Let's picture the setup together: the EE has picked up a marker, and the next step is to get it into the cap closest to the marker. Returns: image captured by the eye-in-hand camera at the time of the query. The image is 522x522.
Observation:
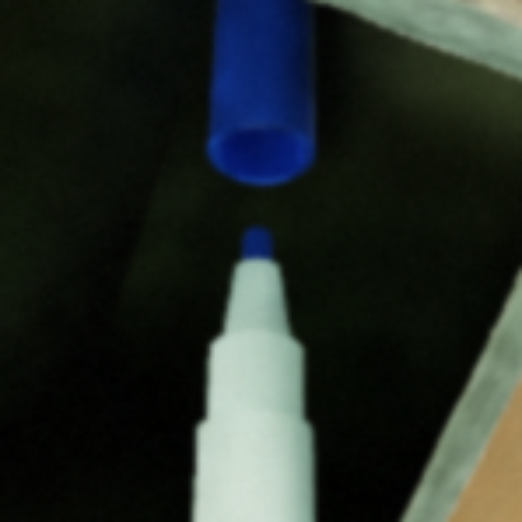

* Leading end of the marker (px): (258, 231)
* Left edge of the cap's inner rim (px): (218, 153)
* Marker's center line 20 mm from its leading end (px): (256, 365)
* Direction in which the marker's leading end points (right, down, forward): [0.00, -0.91, 0.40]
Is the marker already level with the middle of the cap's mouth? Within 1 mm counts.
No
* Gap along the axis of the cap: 13 mm
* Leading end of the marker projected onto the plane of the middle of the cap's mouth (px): (260, 154)
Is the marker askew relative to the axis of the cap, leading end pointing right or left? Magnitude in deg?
0 deg
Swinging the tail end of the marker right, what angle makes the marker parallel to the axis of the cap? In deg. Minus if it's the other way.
0
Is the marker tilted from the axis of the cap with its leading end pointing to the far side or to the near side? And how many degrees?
1 deg to the far side
